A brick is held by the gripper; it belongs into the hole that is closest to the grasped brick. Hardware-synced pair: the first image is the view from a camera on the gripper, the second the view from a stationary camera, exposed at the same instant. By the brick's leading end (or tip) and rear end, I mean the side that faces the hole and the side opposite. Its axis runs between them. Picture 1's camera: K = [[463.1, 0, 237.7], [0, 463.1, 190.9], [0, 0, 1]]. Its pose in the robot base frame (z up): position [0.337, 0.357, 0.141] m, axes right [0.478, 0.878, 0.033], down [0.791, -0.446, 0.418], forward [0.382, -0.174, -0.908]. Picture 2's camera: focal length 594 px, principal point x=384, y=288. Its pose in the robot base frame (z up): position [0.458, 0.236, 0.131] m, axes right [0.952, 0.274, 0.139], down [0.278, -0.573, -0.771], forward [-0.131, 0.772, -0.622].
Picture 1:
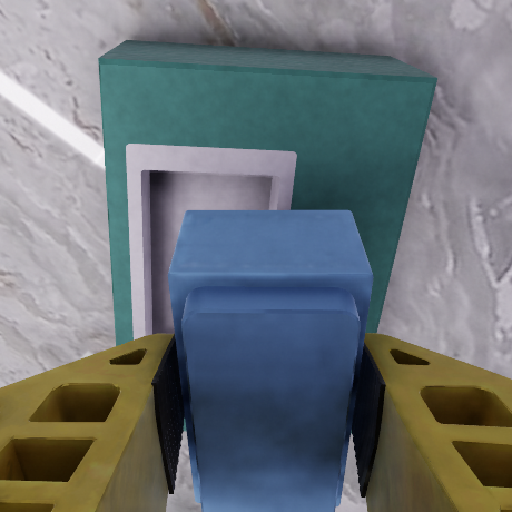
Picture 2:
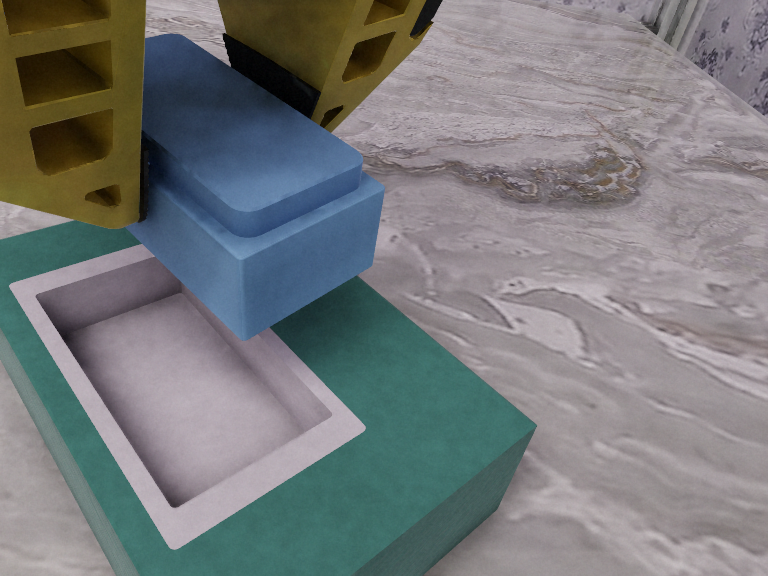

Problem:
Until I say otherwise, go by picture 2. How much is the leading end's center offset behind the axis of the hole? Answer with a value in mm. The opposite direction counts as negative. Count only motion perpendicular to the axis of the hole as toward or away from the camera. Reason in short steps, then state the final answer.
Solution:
Picture 2: leading end at x=212, y=214, hole at x=175, y=351
Picture 1: leading end at x=266, y=333, hole at x=206, y=283
Let g be the gap along the axis, d the offset away from picture 2's camera, and s the offset to the right in picture 2
s ≈ 9.5 mm
In picture 2 it looks 27.2 mm out along the axis: 0.71 g + 0.71 d - 0.03 s = 27.2
In picture 1 it looks 10.3 mm out along the axis: 0.59 g - 0.73 d + 0.34 s = 10.3
Solving: g = 26.8 mm, d = 11.9 mm
Answer: 11.9
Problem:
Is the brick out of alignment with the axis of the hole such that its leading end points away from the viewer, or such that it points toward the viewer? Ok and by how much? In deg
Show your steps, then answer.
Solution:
Leading end at x=212, y=214
20 mm back along its center line: x=205, y=127
If it were straight, that would be at x=208, y=122
The difference has a component of 4.4 px toward the viewer
At about 2.38 px/mm, that's 4.4 / 2.38 = 1.8 mm
Its rear end leans asin(1.8 / 20) = 5° that way, so its leading end points away from the viewer
Answer: 5 degrees away
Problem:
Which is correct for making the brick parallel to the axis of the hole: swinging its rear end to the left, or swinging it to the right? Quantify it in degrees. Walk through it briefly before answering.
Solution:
Leading end at x=212, y=214
20 mm back along its center line: x=205, y=127
If it were straight, that would be at x=208, y=122
The difference has a component of 3.5 px to the left
At about 5.63 px/mm, that's 3.5 / 5.63 = 0.6 mm
Its rear end leans asin(0.6 / 20) = 2° that way, so its leading end points to the right
Answer: 2 degrees right
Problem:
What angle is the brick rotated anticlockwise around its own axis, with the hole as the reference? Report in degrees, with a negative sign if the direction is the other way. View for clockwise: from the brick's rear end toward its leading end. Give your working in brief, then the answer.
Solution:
Across its leading end, its midline runs from x=141, y=244 to x=273, y=188
Matched to the hole, that would run from x=138, y=240 to x=277, y=191
So it's rolled about 5° anticlockwise
Answer: 5
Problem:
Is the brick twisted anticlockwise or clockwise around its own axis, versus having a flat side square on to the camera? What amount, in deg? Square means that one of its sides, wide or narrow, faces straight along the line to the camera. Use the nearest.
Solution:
32 degrees anticlockwise
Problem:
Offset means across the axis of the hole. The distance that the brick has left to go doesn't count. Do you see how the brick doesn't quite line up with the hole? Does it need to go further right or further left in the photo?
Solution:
It needs to go further left.
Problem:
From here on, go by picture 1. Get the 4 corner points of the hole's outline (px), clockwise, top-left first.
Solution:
x=140, y=169, x=280, y=175, x=259, y=373, x=146, y=371
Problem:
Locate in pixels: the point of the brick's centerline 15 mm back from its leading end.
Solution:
x=267, y=391
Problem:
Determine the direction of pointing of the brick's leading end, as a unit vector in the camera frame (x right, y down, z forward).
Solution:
[0.04, -0.48, 0.88]
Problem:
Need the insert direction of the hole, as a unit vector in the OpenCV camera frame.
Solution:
[-0.03, -0.42, 0.91]
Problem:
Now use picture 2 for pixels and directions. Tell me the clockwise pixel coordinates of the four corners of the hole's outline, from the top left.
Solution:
x=33, y=294, x=177, y=249, x=334, y=415, x=172, y=510
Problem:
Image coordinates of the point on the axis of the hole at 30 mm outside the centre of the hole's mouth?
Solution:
x=162, y=237
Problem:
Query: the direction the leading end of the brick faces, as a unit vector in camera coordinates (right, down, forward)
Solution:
[-0.14, 0.71, 0.69]
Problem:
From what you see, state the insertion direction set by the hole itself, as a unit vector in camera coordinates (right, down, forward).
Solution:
[-0.14, 0.77, 0.62]
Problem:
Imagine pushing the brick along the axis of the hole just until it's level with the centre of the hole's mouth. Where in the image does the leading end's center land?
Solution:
x=217, y=311
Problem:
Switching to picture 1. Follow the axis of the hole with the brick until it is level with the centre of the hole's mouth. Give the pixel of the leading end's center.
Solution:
x=257, y=264
